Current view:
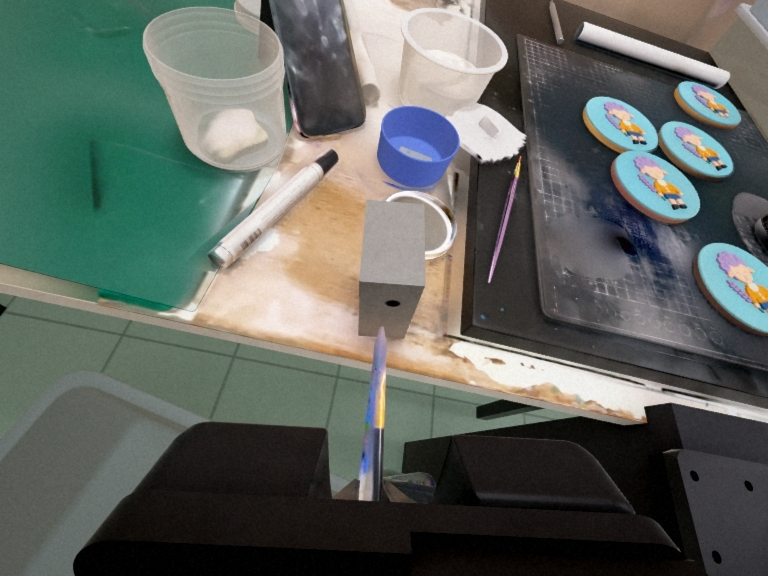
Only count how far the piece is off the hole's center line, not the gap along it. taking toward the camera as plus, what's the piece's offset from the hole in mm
+9 mm
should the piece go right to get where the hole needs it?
yes
